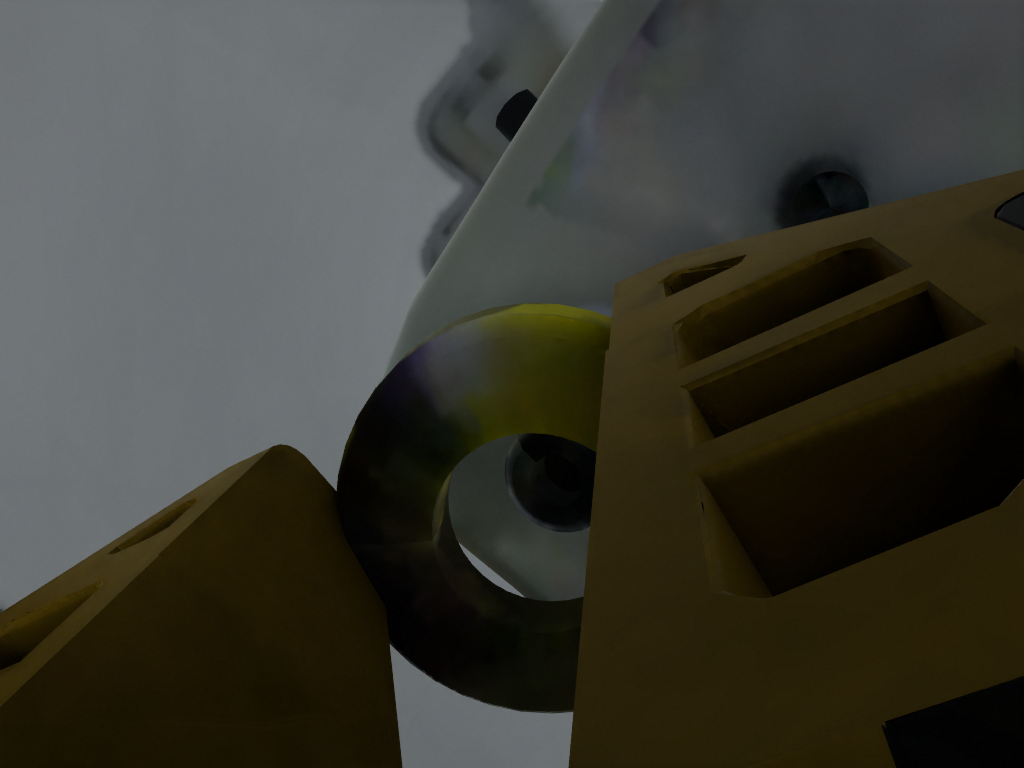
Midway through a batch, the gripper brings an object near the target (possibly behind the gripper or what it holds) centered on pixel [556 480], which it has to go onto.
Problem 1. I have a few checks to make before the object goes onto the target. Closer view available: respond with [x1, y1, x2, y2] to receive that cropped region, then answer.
[130, 148, 750, 768]
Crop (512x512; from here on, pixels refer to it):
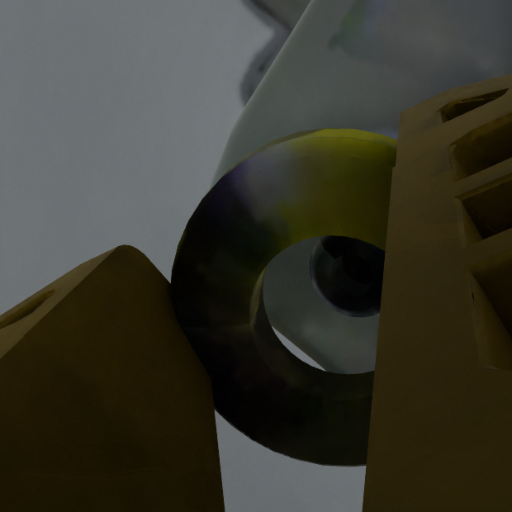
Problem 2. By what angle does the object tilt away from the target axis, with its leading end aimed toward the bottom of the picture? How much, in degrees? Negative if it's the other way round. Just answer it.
-9
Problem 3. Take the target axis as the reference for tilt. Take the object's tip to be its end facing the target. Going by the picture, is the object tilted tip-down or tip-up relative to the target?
tip-up
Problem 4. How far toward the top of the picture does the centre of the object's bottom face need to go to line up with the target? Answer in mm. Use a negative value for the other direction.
-1.6
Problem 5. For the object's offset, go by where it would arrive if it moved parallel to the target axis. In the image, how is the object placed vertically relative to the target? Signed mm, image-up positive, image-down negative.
+1.6 mm
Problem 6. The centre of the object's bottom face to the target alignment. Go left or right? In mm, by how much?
1.6 mm left
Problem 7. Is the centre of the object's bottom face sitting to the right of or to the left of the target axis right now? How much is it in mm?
1.6 mm right
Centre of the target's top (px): [352, 274]
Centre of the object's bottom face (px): [340, 297]
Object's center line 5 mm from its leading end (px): [334, 318]
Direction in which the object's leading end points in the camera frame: [0.14, -0.32, 0.94]
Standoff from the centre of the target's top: 15.3 mm
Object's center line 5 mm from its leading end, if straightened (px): [329, 310]
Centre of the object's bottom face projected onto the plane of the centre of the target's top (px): [365, 262]
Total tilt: 10°
